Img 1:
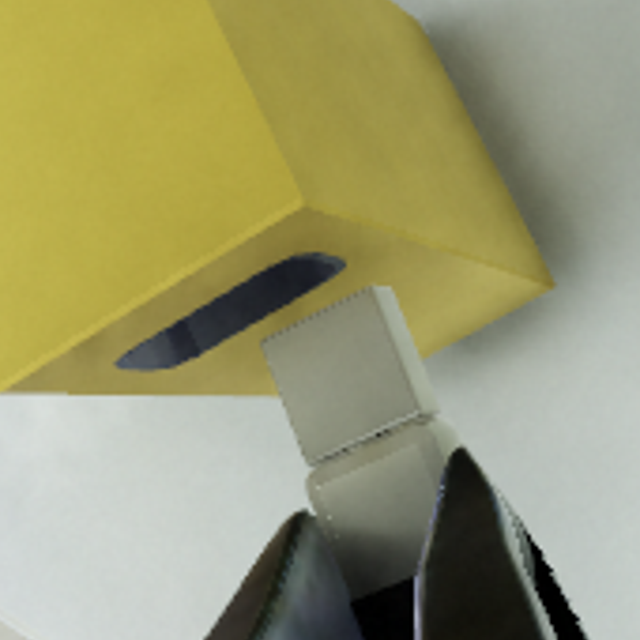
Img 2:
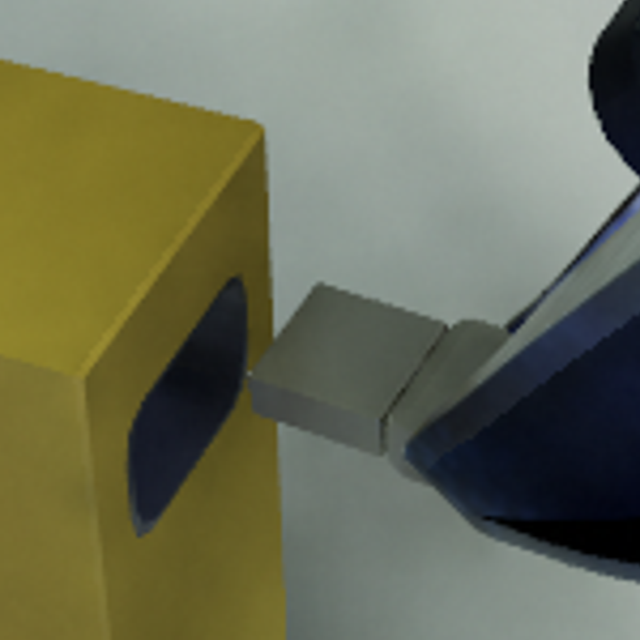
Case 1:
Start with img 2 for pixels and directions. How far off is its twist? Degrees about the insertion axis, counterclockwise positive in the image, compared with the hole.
+4
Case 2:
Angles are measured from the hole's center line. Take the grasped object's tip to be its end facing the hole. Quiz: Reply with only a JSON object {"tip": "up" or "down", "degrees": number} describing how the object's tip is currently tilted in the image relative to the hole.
{"tip": "up", "degrees": 3}
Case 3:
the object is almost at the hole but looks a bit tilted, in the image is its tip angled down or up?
its tip is angled up.
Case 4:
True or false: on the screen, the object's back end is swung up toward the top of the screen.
False
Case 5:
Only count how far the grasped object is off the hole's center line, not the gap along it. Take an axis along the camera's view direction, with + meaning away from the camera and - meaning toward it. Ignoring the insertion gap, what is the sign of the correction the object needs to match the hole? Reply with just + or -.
-
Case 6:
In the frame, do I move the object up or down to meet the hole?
down
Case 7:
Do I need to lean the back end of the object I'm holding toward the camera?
No.
